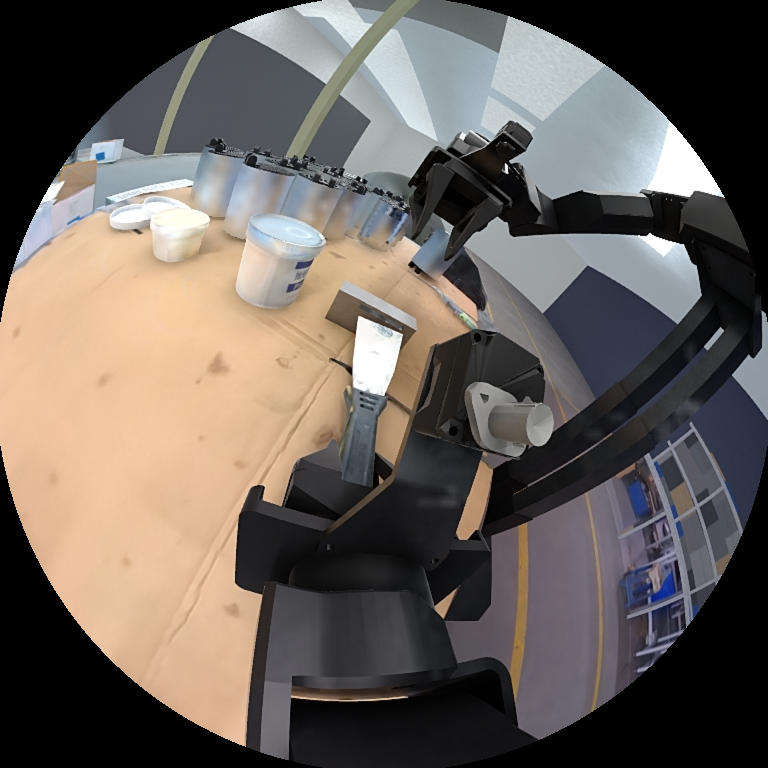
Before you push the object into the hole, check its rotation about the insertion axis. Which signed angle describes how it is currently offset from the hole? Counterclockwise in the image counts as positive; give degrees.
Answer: +6°

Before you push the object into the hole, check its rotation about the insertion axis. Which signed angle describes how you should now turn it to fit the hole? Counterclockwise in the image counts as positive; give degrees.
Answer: -6°

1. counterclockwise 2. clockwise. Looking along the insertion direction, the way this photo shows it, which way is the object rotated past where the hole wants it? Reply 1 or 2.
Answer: 1

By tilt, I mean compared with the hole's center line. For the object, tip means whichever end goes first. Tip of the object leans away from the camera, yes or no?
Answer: No

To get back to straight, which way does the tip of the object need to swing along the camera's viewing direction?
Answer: Away from the camera
